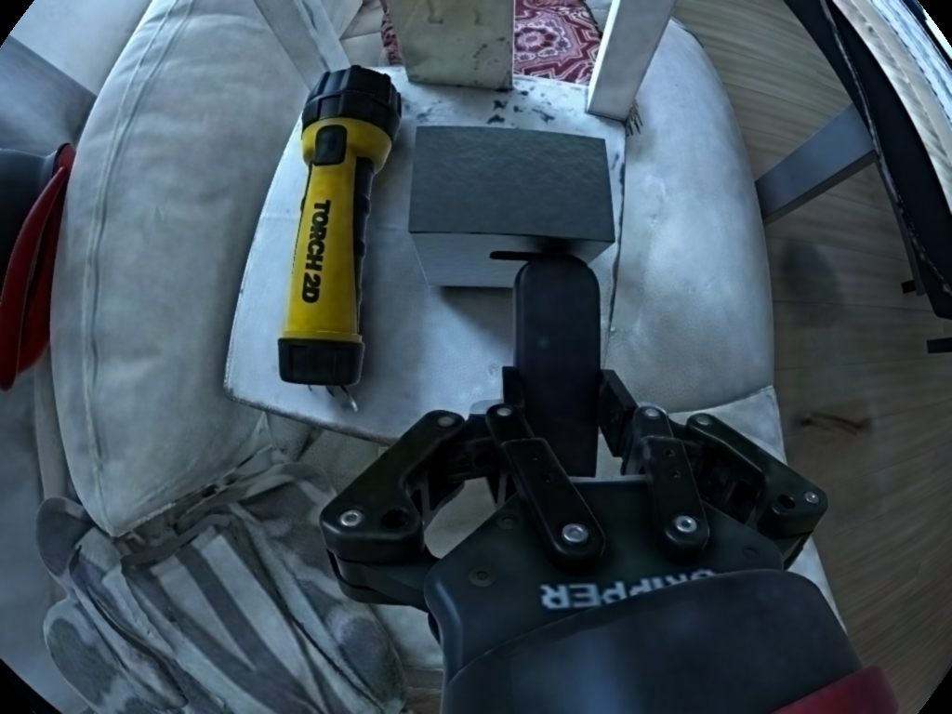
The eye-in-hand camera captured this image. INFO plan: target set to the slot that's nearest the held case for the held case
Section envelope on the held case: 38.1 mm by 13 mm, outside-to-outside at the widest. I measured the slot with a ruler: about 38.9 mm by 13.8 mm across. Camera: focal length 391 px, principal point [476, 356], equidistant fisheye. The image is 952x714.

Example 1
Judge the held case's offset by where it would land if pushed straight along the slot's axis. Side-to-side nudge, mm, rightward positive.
-11 mm
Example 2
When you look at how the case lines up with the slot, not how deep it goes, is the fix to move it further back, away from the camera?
Yes
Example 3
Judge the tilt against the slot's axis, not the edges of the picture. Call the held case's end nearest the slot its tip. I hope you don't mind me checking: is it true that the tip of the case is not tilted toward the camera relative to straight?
No
